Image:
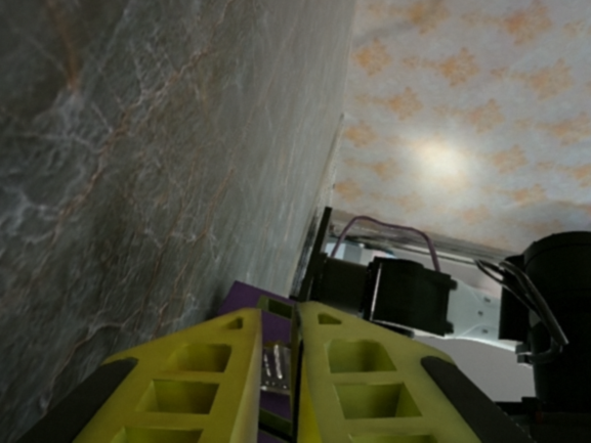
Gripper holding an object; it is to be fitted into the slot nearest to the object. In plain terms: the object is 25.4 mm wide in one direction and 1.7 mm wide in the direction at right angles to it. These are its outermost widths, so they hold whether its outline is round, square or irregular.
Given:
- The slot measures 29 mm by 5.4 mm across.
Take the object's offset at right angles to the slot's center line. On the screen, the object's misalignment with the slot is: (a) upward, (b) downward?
(a) upward

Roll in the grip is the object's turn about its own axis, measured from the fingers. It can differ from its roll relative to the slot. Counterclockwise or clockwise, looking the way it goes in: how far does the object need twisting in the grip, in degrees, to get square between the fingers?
counterclockwise, 10 degrees

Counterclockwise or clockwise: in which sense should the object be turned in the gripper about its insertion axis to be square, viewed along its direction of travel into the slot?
Counterclockwise

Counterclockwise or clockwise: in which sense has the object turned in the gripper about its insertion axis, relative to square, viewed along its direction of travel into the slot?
Clockwise

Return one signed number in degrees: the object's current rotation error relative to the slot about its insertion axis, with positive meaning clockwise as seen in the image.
-12

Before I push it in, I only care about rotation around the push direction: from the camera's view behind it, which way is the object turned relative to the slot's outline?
Counterclockwise

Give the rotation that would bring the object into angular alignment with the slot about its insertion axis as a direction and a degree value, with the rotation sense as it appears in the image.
clockwise 12 deg

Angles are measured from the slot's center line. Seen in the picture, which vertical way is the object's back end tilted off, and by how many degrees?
Down, 4°

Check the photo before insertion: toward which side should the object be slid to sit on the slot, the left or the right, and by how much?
The left, 7.9 mm

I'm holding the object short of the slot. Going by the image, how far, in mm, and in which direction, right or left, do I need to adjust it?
7.9 mm, left
